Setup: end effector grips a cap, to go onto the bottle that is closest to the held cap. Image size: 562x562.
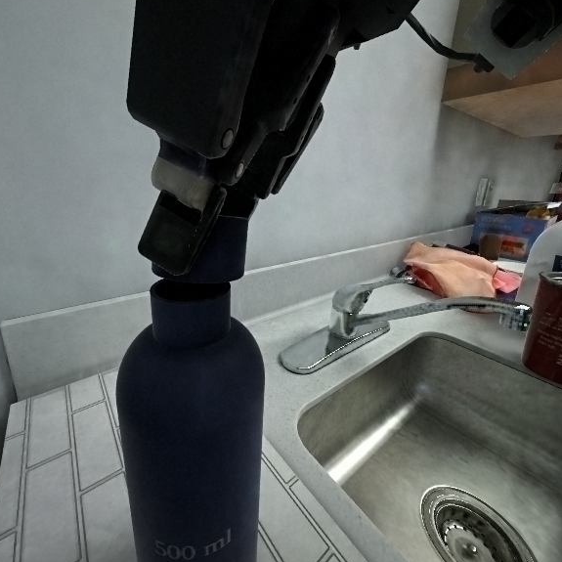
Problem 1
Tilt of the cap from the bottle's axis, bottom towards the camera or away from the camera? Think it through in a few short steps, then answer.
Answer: Bottom at [199, 272]
10 mm back along its center line: [200, 251]
If it were straight, that would be at [198, 251]
The difference has a component of 0.6 px away from the camera
At about 0.56 px/mm, that's 0.6 / 0.56 = 1.1 mm
Its back end leans asin(1.1 / 10) = 6° that way, so its bottom points towards the camera
Answer: towards

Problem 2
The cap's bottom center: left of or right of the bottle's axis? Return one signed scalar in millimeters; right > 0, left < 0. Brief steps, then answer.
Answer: Bottom at [199, 272], bottle at [191, 286]
Gap along the axis ≈ 5.7 mm
Pushed straight on, it lands at [199, 283]
Its miss has a component of 8.3 px right
Scale that way ≈ 2.16 px/mm
Offset = 8.3 / 2.16 = 3.8 mm
Answer: 3.8

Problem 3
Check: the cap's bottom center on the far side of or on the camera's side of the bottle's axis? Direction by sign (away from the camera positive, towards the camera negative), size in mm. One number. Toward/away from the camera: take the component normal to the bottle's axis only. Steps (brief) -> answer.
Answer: Bottom at [199, 272], bottle at [191, 286]
Gap along the axis ≈ 5.7 mm
Pushed straight on, it lands at [199, 283]
Its miss has a component of 2.2 px away from the camera
Scale that way ≈ 0.8 px/mm
Offset = 2.2 / 0.8 = 2.8 mm
Answer: 2.8

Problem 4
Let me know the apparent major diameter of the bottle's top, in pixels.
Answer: 81 px

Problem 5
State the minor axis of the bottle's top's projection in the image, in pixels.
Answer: 30 px

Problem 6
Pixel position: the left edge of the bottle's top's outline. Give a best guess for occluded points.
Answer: [149, 288]

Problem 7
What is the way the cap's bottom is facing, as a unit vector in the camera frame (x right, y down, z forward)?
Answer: [-0.09, 0.99, 0.13]

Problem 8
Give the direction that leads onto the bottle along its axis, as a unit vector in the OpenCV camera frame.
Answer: [-0.03, 0.96, 0.26]

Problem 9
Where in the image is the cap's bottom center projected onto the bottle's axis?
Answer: [190, 274]
